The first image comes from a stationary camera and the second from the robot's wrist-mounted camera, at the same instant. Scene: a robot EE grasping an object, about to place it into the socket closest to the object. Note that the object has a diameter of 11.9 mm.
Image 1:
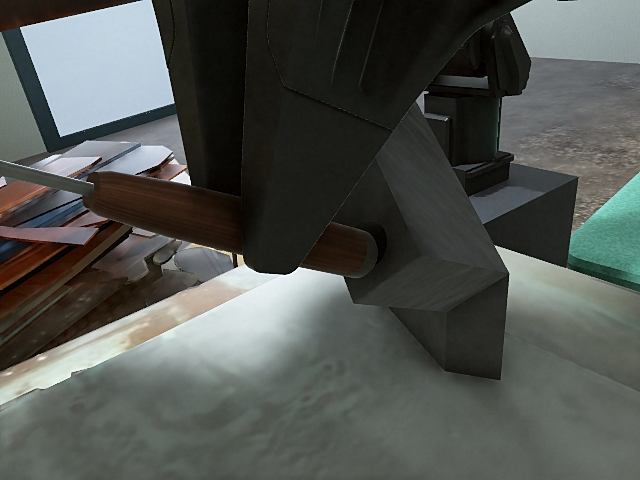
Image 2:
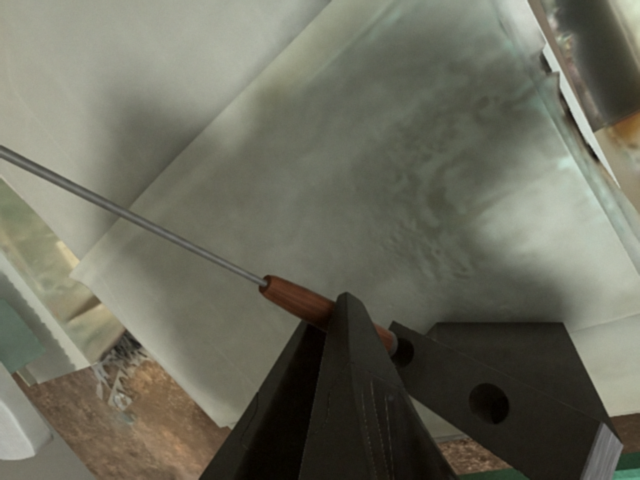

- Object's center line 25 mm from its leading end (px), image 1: [291, 238]
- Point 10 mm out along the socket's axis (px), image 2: [388, 345]
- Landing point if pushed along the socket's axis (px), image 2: [393, 348]
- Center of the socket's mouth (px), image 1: [367, 244]
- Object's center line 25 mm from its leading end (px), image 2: [353, 328]

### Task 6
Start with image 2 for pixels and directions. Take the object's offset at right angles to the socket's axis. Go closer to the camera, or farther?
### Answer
Closer.

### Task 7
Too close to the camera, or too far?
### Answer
Too far.
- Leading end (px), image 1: [362, 255]
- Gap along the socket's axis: 4.3 mm
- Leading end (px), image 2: [387, 345]
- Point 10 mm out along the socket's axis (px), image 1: [341, 238]
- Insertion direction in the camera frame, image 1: [0.70, 0.14, 0.70]
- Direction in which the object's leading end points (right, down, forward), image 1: [0.67, 0.17, 0.72]
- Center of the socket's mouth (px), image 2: [400, 352]
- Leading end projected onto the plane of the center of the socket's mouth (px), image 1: [373, 257]
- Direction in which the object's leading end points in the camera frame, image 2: [0.66, 0.46, 0.59]
